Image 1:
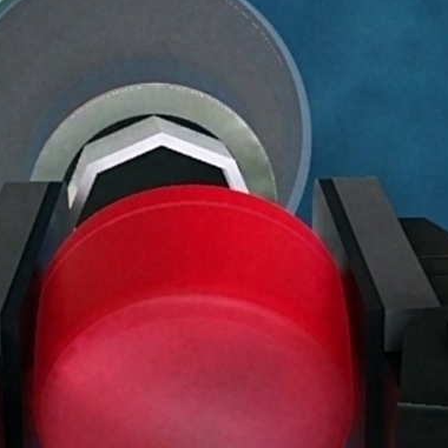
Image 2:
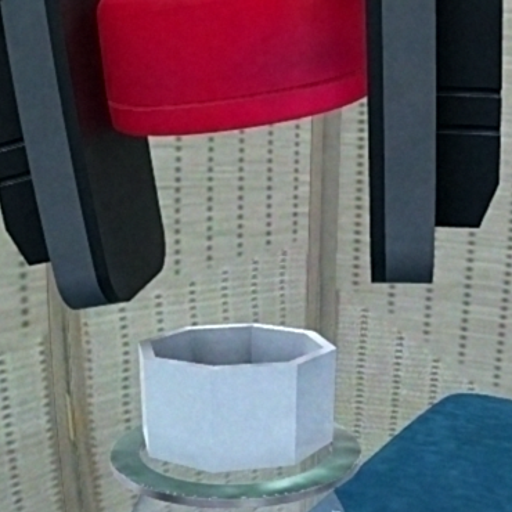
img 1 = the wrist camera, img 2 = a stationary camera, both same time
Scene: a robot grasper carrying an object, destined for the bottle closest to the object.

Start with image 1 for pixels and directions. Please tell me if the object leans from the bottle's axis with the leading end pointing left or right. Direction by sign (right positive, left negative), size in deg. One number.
+11
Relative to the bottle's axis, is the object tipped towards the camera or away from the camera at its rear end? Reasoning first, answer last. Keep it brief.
Leading end at x=192, y=313
10 mm back along its center line: x=193, y=380
If it were straight, that would be at x=203, y=346
The difference has a component of 30.7 px away from the camera
At about 10.32 px/mm, that's 30.7 / 10.32 = 3.0 mm
Its rear end leans asin(3.0 / 10) = 17° that way, so its leading end points towards the camera
So: Away
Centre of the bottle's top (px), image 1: x=162, y=234
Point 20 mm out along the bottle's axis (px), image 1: x=177, y=281
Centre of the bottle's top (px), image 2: x=234, y=343
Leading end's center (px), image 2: x=243, y=97
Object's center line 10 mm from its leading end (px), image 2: x=232, y=18
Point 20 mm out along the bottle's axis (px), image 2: x=236, y=183
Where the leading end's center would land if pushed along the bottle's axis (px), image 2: x=238, y=343
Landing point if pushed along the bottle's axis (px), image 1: x=166, y=235
